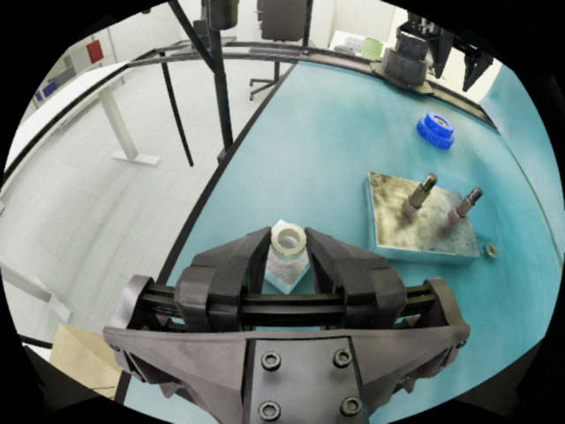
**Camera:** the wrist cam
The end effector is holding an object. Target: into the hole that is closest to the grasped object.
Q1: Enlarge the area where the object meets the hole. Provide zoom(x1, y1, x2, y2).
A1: zoom(240, 200, 340, 300)
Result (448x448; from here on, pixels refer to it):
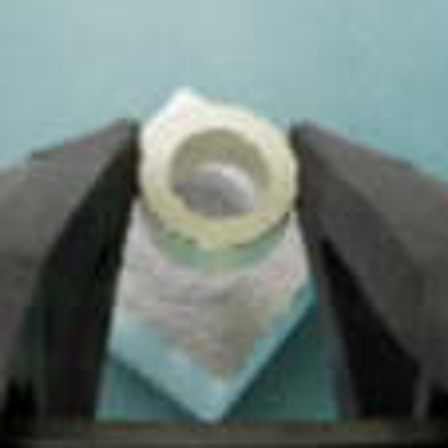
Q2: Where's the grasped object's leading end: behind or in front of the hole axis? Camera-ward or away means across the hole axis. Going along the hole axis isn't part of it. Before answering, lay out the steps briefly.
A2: Lower end at (214, 204), hole at (187, 229)
Gap along the axis ≈ 19.3 mm
Pushed straight in, it lands at (207, 250)
Its miss has a component of 17.9 px toward the viewer
Scale that way ≈ 4.92 px/mm
Offset = 17.9 / 4.92 = 3.6 mm
Answer: in front
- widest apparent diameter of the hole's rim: 148 px
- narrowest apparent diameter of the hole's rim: 132 px
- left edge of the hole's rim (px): (113, 219)
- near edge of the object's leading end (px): (205, 274)
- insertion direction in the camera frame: [-0.05, 0.57, 0.82]
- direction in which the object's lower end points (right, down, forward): [-0.04, 0.54, 0.84]
